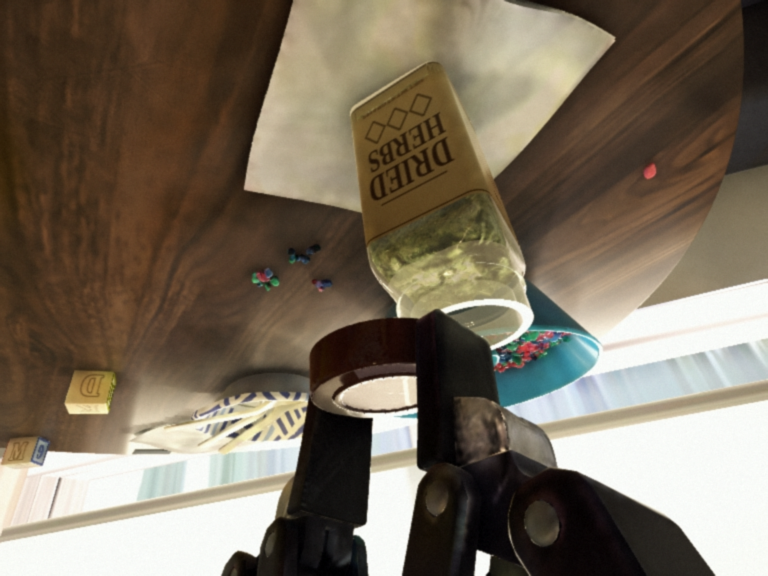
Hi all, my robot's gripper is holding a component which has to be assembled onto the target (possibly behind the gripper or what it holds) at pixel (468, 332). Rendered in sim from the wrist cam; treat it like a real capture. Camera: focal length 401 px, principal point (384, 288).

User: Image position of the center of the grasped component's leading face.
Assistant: (386, 354)
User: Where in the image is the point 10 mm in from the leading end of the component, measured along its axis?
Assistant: (389, 386)
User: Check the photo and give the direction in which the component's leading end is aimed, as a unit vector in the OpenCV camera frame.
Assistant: [-0.09, -0.82, 0.56]
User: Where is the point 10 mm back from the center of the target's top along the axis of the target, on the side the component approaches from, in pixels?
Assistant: (476, 364)
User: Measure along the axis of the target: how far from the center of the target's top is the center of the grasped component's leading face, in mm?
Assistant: 2.0 mm
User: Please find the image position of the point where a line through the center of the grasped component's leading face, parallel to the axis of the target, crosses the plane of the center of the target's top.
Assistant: (385, 348)
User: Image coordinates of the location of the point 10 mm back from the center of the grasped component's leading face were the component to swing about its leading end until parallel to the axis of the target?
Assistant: (390, 386)
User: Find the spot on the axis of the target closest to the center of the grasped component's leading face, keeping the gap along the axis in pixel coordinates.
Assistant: (469, 338)
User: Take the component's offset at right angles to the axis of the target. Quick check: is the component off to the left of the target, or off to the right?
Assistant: It's off to the left.
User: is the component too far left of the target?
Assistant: yes
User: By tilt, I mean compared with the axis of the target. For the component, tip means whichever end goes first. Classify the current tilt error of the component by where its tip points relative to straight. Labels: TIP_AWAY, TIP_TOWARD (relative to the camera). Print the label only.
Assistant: TIP_AWAY
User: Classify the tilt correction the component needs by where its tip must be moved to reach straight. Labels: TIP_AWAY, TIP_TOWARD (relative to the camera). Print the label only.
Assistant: TIP_TOWARD
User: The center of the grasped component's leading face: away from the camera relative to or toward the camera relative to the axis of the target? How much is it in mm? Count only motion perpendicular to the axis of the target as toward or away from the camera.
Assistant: away, 0.4 mm
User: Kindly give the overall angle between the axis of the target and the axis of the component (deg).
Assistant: 2.2 degrees
